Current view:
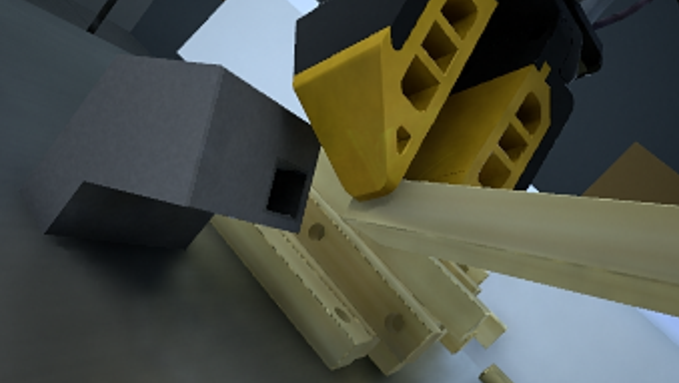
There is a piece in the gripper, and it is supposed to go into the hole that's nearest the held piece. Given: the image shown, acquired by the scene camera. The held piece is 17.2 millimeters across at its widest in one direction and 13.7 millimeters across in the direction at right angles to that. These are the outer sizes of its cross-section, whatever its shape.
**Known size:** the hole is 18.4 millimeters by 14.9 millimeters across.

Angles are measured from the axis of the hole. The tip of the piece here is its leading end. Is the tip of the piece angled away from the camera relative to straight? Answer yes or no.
yes

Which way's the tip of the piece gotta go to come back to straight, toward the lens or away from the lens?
Toward

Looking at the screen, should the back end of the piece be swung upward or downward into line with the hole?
downward

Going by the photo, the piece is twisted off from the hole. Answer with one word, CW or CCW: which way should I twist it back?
CCW

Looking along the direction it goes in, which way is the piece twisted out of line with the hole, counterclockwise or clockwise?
It's twisted 15° clockwise out of line.
